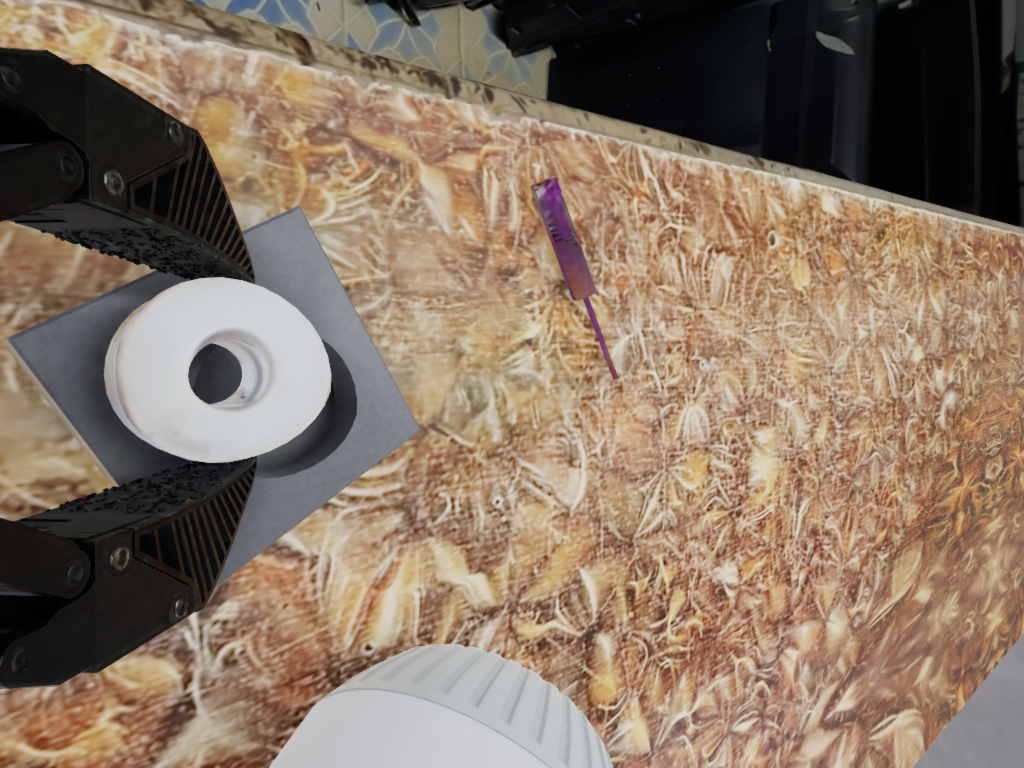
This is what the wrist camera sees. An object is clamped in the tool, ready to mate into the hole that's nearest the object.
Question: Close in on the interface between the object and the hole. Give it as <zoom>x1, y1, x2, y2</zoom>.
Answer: <zoom>0, 0, 600, 600</zoom>
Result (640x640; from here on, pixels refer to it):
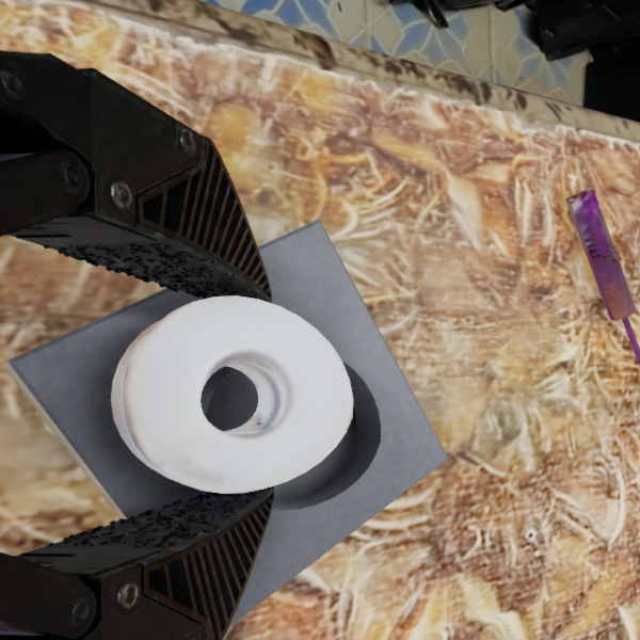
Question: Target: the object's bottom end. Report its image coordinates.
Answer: [223, 399]
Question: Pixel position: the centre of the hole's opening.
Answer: [299, 429]
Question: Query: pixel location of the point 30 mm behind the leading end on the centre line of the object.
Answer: [248, 399]
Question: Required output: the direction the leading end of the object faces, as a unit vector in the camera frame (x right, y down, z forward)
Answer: [-0.58, -0.01, 0.81]
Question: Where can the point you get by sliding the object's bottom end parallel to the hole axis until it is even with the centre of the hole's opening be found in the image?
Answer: [218, 399]
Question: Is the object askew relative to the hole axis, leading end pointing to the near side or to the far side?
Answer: far side
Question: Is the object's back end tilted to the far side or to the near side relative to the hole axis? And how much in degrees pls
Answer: near side, 4°
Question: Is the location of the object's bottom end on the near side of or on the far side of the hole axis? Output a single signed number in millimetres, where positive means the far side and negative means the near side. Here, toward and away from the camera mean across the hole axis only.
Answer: -24.2
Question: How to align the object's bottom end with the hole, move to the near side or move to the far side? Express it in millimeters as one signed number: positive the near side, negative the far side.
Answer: -24.2
